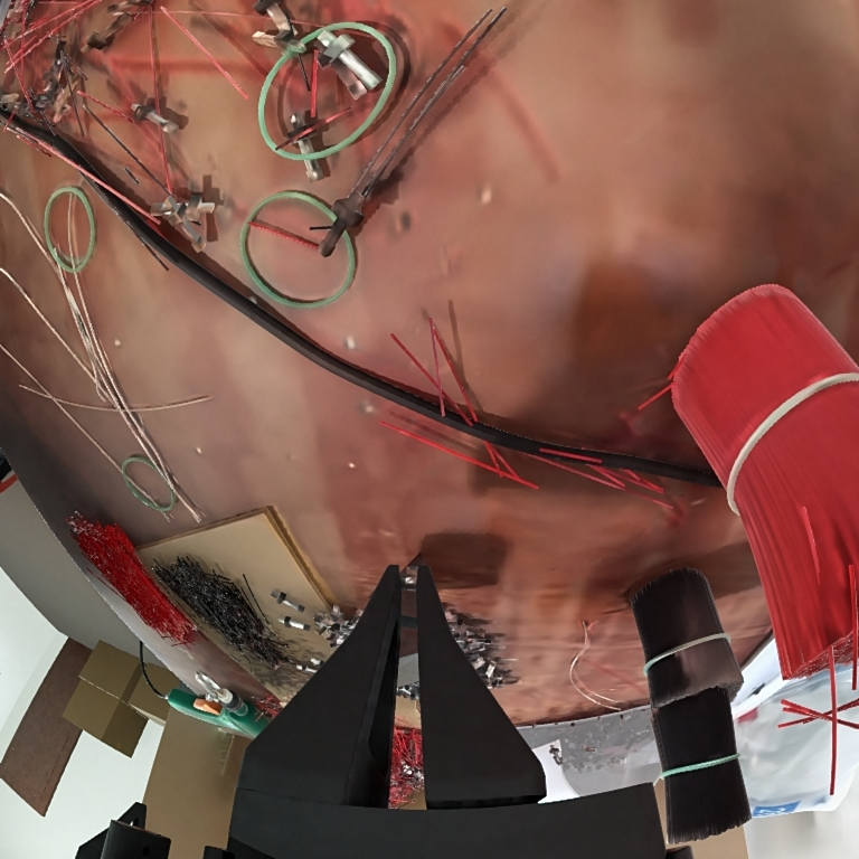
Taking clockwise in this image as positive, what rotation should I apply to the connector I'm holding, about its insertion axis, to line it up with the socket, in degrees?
+10°

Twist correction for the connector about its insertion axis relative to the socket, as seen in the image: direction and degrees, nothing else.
clockwise 10°

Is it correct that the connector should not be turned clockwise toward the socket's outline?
No

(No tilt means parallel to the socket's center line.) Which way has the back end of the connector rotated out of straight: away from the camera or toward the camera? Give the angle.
Toward the camera, 18°
